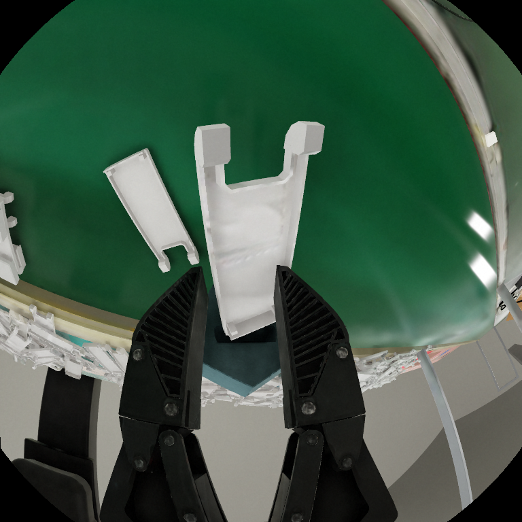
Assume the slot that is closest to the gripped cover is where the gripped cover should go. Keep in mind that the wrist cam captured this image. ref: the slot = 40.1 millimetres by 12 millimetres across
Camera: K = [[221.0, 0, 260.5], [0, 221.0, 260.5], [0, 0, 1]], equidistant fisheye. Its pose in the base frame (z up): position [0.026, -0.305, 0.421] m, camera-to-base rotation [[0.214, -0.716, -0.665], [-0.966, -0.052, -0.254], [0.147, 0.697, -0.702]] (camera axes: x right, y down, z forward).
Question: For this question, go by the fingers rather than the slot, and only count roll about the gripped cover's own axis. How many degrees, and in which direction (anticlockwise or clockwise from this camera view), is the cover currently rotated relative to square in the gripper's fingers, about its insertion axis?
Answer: 24.2°, anticlockwise

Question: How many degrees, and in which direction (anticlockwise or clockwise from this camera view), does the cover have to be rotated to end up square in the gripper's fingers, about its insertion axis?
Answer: 24.2°, clockwise

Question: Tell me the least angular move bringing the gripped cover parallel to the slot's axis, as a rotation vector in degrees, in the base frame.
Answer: [0, -1, -11]

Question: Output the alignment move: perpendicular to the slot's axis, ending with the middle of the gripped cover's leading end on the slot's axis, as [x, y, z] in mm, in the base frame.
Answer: [0.0, 3.4, 1.4]

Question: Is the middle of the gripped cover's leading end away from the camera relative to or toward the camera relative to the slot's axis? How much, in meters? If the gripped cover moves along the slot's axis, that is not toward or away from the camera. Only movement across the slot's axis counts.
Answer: Away, 0.0027 m

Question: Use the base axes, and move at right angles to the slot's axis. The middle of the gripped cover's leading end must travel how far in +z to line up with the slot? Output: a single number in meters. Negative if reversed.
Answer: 0.0014

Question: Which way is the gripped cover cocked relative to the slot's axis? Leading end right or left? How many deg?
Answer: Right, 9.9 degrees

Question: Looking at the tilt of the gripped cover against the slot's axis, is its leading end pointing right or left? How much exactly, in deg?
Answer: Right, 9.9 degrees

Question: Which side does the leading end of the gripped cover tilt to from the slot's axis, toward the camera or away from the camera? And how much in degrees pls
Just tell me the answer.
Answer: Away, 3.7 degrees

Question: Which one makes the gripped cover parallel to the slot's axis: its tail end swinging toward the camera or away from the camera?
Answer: Away

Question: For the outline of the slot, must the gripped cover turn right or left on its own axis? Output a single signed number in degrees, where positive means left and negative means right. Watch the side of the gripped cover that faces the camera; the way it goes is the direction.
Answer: 19.3

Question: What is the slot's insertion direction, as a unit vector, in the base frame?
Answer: [-1.00, 0.00, 0.00]
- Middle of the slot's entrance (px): (246, 334)
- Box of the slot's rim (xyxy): [214, 325, 276, 343]
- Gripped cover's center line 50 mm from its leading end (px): (256, 263)
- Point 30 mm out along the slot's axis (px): (255, 308)
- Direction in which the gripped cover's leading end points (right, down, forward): [-0.03, 0.72, 0.69]
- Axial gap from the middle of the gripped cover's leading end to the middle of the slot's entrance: 0.0118 m
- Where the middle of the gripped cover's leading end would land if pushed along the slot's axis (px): (251, 332)
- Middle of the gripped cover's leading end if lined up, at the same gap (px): (249, 325)
